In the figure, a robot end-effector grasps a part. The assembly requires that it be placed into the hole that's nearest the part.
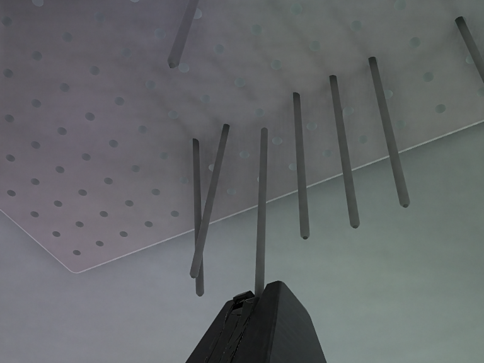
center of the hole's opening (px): (259, 112)
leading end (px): (264, 128)
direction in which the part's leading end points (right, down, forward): [0.05, -0.70, 0.72]
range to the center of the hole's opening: 13.5 cm
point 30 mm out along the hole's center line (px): (252, 194)
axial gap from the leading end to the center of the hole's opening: 6.8 mm
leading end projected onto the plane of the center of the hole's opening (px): (265, 112)

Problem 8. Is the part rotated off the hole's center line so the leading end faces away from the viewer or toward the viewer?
toward

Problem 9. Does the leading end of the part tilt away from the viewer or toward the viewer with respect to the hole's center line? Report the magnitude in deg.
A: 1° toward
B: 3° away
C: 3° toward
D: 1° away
C

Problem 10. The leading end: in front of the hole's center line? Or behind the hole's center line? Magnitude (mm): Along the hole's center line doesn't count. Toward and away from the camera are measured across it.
0.1 mm in front

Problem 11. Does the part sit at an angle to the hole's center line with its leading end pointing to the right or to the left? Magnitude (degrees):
1° left

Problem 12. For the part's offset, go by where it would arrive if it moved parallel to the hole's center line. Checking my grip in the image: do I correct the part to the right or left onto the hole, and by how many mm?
Left, 1.5 mm

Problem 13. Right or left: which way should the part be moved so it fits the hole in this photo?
left
